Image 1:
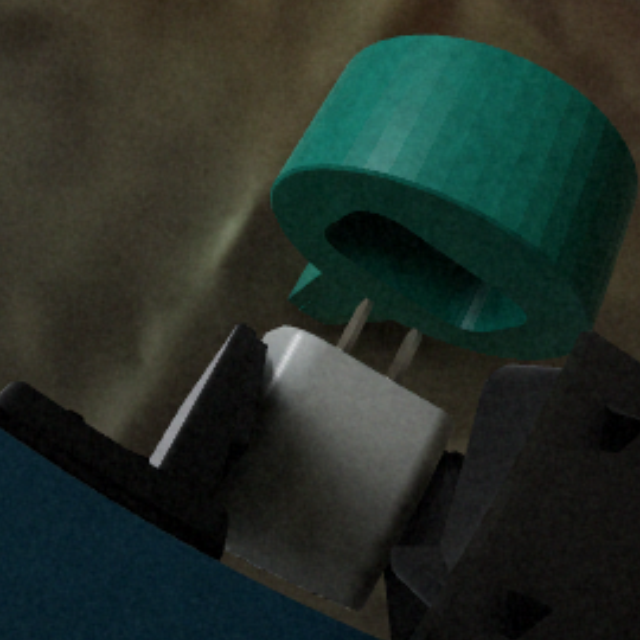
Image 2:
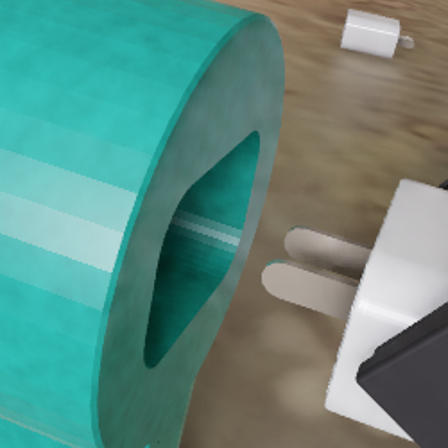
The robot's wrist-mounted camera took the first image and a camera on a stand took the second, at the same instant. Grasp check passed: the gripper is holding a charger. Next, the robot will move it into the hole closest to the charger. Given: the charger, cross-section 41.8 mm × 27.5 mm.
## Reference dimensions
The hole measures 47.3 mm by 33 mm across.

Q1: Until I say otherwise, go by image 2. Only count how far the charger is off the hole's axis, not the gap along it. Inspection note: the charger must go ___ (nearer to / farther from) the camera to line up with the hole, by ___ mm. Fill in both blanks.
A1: Farther from, 5 mm
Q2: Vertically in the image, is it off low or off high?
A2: High
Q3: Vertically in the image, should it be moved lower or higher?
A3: Lower
